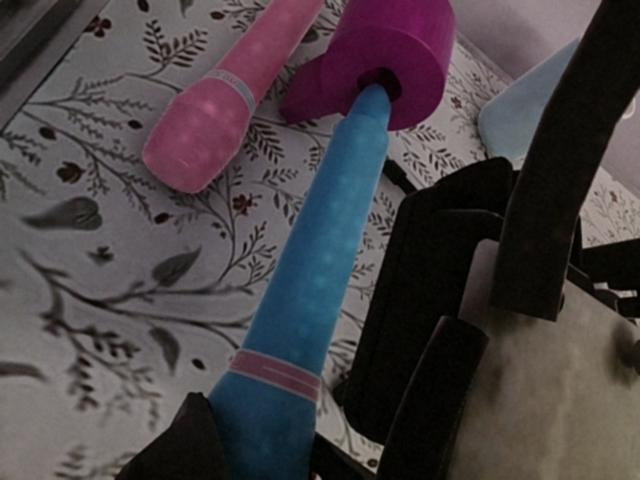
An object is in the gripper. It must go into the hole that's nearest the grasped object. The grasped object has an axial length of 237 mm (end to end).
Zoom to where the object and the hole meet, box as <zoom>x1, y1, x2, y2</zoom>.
<zoom>290, 20, 490, 220</zoom>
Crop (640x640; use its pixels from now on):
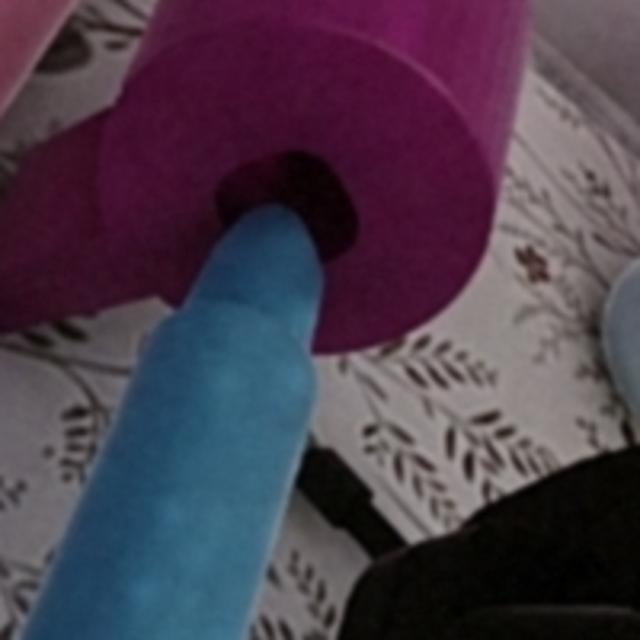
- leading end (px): (277, 242)
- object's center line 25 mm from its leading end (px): (244, 332)
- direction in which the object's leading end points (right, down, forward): [0.31, -0.84, 0.45]
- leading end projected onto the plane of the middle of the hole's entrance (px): (282, 226)
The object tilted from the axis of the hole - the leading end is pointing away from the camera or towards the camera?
away
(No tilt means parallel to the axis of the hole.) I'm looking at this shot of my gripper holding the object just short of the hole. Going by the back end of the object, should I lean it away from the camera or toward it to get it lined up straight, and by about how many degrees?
Away from the camera, 4°
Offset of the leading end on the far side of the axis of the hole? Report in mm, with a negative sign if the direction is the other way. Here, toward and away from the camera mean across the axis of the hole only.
+2.9
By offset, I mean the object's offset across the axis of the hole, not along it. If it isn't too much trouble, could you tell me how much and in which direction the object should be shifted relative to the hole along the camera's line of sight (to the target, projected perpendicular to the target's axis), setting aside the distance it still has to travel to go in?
2.9 mm toward the camera
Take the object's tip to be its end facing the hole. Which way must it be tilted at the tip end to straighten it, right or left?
left
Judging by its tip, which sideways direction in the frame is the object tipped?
Right
